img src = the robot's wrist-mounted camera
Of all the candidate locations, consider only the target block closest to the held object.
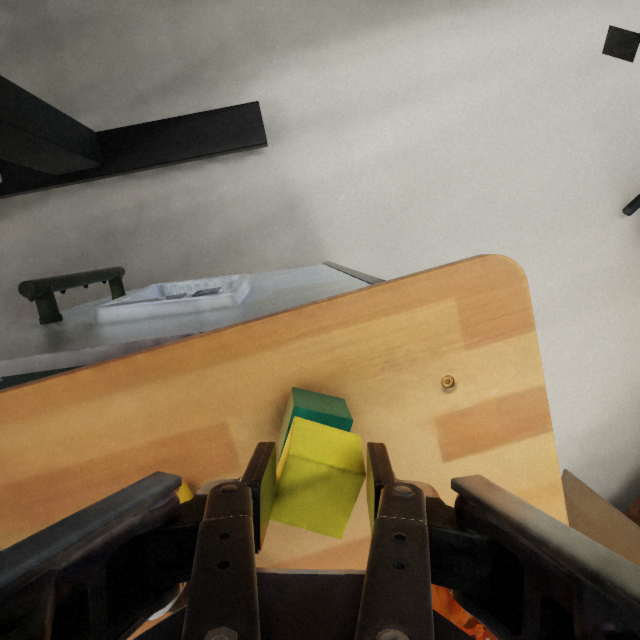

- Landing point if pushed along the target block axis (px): [314, 436]
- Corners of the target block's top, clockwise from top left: [293, 406], [354, 420], [337, 476], [277, 464]
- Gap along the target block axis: 18.2 mm
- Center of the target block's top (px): [315, 442]
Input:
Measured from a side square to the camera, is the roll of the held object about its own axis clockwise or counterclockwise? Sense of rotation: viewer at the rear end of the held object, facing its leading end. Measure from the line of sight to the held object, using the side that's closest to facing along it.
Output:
Clockwise
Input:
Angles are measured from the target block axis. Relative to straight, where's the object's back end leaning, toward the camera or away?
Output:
It's leaning away from the camera.
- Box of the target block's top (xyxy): [277, 406, 354, 476]
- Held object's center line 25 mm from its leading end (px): [315, 491]
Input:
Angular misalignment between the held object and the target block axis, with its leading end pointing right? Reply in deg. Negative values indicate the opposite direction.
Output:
+7
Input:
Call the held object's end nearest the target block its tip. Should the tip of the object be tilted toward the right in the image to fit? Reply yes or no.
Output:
no
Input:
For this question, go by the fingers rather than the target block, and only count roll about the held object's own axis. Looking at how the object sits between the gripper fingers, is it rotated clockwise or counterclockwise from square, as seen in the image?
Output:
Clockwise
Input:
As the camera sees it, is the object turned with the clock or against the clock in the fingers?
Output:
with
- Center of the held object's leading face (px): [317, 454]
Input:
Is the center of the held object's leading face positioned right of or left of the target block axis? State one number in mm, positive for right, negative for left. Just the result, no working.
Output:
-0.3
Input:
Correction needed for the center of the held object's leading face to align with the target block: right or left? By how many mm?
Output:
Right, 0.3 mm
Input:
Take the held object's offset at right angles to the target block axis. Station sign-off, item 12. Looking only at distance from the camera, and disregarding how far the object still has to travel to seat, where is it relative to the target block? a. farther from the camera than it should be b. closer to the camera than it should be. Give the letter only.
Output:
b
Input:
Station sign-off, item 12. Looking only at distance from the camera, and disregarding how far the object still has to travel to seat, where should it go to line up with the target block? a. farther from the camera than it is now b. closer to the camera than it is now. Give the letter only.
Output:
a
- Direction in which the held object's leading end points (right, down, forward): [0.02, -0.24, 0.97]
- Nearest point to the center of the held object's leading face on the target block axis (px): [319, 461]
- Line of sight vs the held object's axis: 31 degrees
